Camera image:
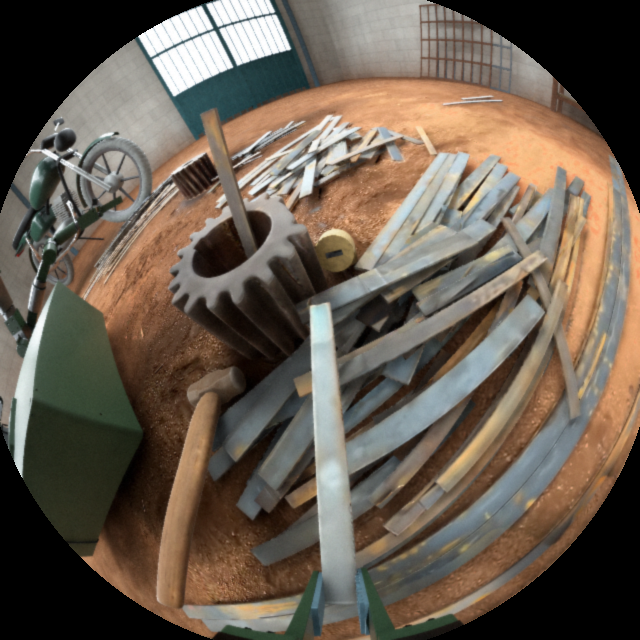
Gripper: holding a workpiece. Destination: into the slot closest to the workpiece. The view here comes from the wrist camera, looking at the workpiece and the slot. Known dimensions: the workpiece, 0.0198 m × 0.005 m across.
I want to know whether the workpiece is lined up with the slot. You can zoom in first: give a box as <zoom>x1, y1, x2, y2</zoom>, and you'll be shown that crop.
<zoom>210, 190, 390, 370</zoom>
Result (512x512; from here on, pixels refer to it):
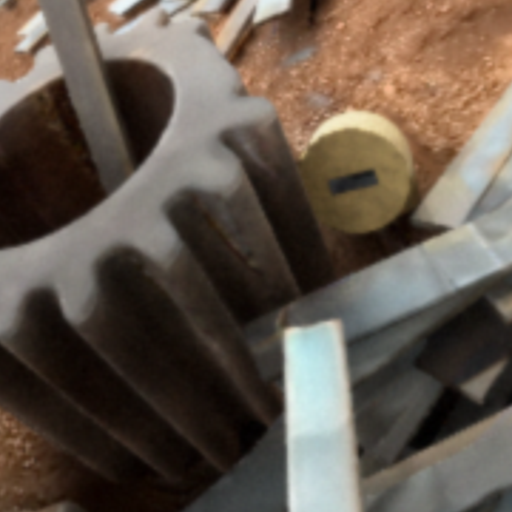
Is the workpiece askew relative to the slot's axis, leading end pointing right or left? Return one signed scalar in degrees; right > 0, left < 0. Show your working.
Leading end at (313, 329)
50 mm back along its center line: (322, 452)
If it were straight, that would be at (285, 428)
The difference has a component of 42.7 px right
At about 3.57 px/mm, that's 42.7 / 3.57 = 12.0 mm
Its back end leans asin(12.0 / 50) = 14° that way, so its leading end points left
Final answer: -14
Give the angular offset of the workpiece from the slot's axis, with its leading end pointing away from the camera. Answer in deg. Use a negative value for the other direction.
-8
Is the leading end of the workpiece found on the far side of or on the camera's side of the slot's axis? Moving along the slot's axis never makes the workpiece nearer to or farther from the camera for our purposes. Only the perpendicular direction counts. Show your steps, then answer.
Leading end at (313, 329), slot at (353, 182)
Gap along the axis ≈ 127.6 mm
Pushed straight in, it lands at (352, 192)
Its miss has a component of 10.4 px away from the camera
Scale that way ≈ 1.84 px/mm
Offset = 10.4 / 1.84 = 5.7 mm
Final answer: far side
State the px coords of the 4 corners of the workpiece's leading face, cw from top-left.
(282, 329), (341, 319), (343, 329), (286, 340)
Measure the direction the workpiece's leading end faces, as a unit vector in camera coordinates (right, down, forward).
[-0.05, -0.74, 0.67]
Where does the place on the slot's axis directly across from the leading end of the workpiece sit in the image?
(314, 315)
